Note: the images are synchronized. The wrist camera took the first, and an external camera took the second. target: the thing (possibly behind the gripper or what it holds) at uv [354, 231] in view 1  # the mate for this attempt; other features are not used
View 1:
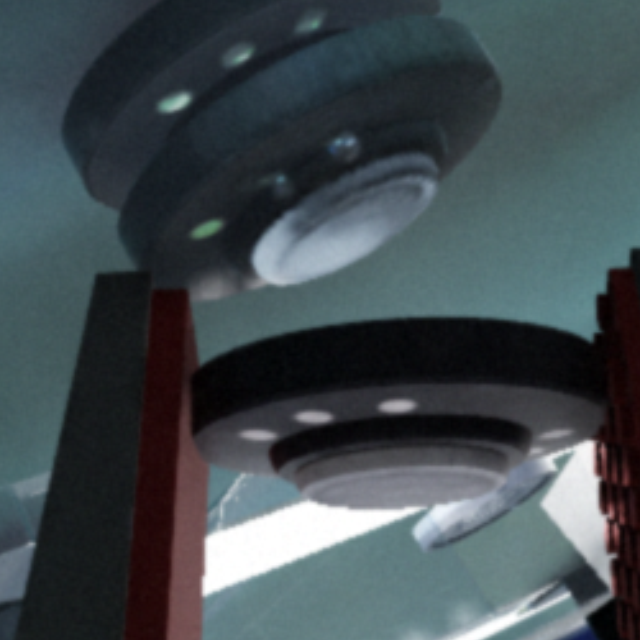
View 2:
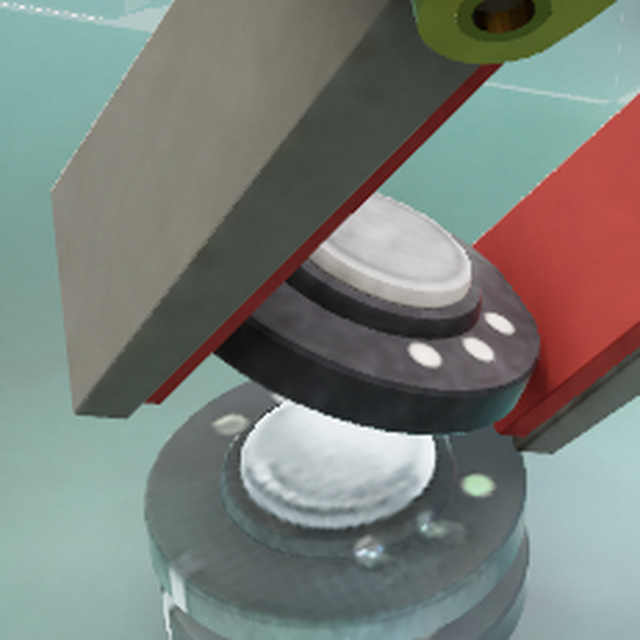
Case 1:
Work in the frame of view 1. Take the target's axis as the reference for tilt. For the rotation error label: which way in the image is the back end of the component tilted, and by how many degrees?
Left, 26°
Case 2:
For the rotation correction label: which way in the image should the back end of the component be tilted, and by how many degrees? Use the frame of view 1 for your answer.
Right, 26°
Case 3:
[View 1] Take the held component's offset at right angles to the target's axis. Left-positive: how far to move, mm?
-3 mm
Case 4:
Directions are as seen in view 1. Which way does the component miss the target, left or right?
left
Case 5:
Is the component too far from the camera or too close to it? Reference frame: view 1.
Too far from the camera, by 4 mm.
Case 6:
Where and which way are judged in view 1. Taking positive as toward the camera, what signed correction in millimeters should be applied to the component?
+4 mm
